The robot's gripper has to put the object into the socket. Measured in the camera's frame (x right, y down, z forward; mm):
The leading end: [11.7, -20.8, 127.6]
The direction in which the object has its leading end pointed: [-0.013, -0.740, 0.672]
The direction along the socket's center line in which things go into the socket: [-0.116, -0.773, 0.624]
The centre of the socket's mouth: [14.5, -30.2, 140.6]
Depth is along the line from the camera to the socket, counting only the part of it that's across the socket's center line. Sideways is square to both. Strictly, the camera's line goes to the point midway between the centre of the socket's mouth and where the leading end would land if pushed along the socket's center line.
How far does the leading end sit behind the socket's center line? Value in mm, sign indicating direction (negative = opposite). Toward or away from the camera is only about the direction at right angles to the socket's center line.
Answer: -5.3

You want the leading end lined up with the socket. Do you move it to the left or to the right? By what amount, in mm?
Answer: right, 3.2 mm

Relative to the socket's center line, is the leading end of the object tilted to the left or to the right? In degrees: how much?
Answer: right, 5 deg

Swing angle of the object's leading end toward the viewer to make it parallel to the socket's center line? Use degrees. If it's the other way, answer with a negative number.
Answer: 5
